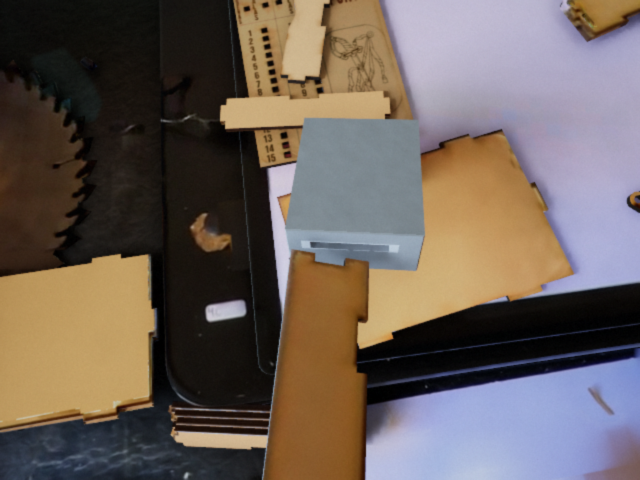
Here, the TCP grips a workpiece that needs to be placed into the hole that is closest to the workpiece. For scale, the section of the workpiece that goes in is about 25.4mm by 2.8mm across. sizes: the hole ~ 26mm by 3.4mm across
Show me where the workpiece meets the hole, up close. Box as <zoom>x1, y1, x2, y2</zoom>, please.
<zoom>200, 140, 540, 480</zoom>
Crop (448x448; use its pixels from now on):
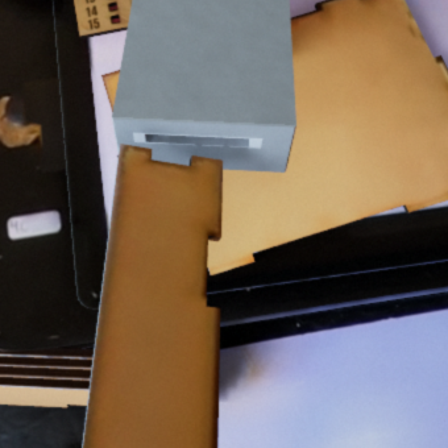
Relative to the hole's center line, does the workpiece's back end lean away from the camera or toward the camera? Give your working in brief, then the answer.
If it were straight, the workpiece would be seen about 56° from end-on
It's seen about 60° from end-on
Its back end leans 60 - 56 = 4° away from the camera, so its leading end points toward the camera
=> Away
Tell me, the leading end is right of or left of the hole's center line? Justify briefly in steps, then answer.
Leading end at x=171, y=154, hole at x=197, y=140
Gap along the axis ≈ 5.4 mm
Pushed straight in, it lands at x=172, y=136
Its miss has a component of 24.5 px left
Scale that way ≈ 4.01 px/mm
Offset = 24.5 / 4.01 = 6.1 mm
=> Left
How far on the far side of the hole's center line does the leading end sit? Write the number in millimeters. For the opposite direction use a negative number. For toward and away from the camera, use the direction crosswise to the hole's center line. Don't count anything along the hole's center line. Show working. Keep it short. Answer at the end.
Leading end at x=171, y=154, hole at x=197, y=140
Gap along the axis ≈ 5.4 mm
Pushed straight in, it lands at x=172, y=136
Its miss has a component of 1.6 px toward the camera
Scale that way ≈ 2.34 px/mm
Offset = 1.6 / 2.34 = 0.7 mm
=> -0.7
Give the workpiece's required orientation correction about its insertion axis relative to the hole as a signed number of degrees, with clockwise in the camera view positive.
-14°
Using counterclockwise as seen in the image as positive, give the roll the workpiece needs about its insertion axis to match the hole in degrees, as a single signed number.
14
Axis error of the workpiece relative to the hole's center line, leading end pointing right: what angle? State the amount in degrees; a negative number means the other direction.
-1
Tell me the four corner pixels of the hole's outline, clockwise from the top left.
x=144, y=133, x=250, y=138, x=249, y=146, x=145, y=142
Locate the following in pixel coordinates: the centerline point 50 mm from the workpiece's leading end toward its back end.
x=155, y=371
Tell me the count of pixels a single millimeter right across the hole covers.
4.0
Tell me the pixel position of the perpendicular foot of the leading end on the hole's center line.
x=195, y=158
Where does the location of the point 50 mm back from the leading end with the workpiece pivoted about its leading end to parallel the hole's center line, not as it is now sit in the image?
x=150, y=366
